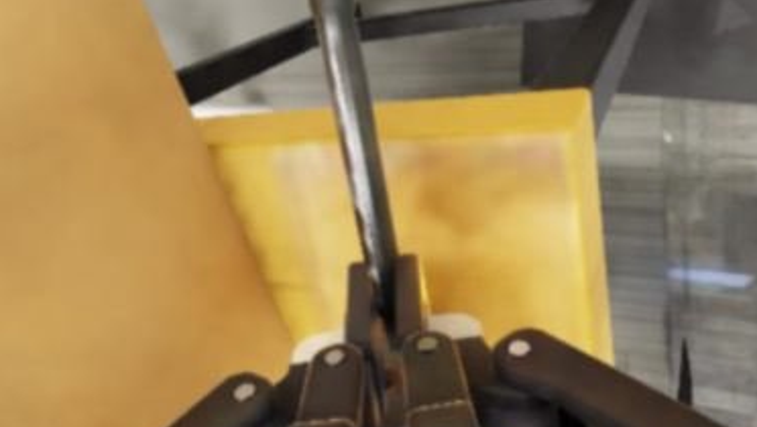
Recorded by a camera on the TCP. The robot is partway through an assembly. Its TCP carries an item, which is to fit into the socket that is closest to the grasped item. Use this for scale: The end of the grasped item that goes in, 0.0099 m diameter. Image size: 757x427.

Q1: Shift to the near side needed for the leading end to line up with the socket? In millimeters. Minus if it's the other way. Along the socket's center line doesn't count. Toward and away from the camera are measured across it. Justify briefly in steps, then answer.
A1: Leading end at (398, 345), socket at (381, 380)
Gap along the axis ≈ 11.3 mm
Pushed straight in, it lands at (411, 377)
Its miss has a component of 9.2 px to the near side
Scale that way ≈ 1.95 px/mm
Offset = 9.2 / 1.95 = 4.7 mm
=> -4.7

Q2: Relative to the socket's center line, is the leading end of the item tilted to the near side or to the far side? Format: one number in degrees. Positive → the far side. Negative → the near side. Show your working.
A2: If it were straight, the item would be seen about 59° from end-on
It's seen about 56° from end-on
Its rear end leans 59 - 56 = 3° to the near side, so its leading end points to the far side
=> +3

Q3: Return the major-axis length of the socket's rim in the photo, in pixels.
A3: 38

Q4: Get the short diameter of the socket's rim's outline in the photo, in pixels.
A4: 21

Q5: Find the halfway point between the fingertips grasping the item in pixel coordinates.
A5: (389, 287)

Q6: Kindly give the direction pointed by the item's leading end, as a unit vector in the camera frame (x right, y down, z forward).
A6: [0.17, 0.93, 0.33]

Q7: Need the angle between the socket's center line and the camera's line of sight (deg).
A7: 57
